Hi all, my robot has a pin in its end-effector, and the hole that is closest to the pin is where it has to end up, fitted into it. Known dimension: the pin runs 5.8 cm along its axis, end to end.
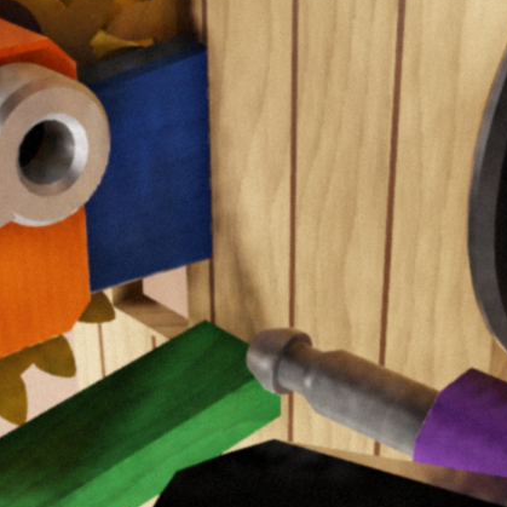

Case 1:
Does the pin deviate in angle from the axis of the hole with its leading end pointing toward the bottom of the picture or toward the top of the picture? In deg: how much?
3° down

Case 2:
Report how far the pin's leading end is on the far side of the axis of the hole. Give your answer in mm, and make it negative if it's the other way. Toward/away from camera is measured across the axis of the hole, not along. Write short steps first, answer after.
Leading end at [260, 349], hole at [52, 155]
Gap along the axis ≈ 28.2 mm
Pushed straight in, it lands at [70, 247]
Its miss has a component of 57.1 px to the far side
Scale that way ≈ 7.87 px/mm
Offset = 57.1 / 7.87 = 7.3 mm
Final answer: 7.3

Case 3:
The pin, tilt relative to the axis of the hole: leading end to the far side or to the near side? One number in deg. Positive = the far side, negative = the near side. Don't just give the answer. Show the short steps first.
If it were straight, the pin would be seen about 51° from end-on
It's seen about 58° from end-on
Its back end leans 58 - 51 = 7° to the far side, so its leading end points to the near side
Final answer: -7
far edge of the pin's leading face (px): [273, 356]
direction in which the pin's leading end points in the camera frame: [-0.80, -0.36, 0.47]
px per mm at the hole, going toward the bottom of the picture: 10.3
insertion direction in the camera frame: [-0.72, -0.39, 0.58]
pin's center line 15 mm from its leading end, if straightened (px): [384, 417]
